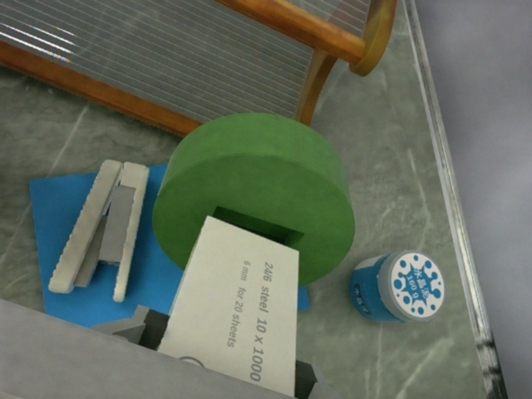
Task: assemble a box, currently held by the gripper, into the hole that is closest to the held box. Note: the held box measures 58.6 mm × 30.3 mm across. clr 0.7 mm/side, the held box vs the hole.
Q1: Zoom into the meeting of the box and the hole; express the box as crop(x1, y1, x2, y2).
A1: crop(80, 119, 360, 399)
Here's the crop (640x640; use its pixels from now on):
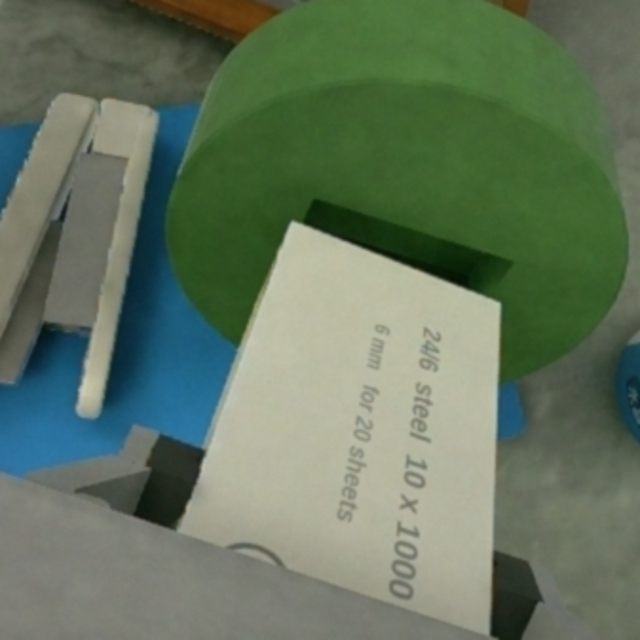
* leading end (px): [377, 301]
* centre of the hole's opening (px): [396, 266]
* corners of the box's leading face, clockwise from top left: [292, 219], [501, 302], [454, 376], [256, 301]
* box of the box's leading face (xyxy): [256, 219, 501, 376]
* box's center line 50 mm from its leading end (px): [346, 449]
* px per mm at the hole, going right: 3.5
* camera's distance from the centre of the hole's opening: 26.5 cm
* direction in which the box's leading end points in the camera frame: [0.09, -0.54, 0.83]
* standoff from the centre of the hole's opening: 19.6 mm
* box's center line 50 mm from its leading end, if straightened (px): [361, 471]
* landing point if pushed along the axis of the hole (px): [382, 248]
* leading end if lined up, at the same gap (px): [392, 319]

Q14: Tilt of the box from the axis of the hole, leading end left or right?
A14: right

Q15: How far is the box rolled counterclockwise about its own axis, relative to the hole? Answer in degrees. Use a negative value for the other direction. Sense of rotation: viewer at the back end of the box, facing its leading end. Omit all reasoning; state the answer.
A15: 0

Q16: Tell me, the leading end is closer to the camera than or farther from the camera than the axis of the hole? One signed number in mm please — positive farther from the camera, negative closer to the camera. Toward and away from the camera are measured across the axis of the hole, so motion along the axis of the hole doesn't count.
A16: -6.9

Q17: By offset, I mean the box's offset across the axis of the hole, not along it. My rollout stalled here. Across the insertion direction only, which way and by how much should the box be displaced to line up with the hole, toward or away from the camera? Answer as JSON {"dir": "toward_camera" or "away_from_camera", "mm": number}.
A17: {"dir": "away_from_camera", "mm": 6.9}

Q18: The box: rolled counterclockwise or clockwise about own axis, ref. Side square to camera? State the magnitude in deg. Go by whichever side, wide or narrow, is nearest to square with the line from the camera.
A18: clockwise, 13°

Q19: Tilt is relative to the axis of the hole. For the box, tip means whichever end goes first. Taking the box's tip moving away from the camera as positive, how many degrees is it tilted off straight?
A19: 9°
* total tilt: 10°
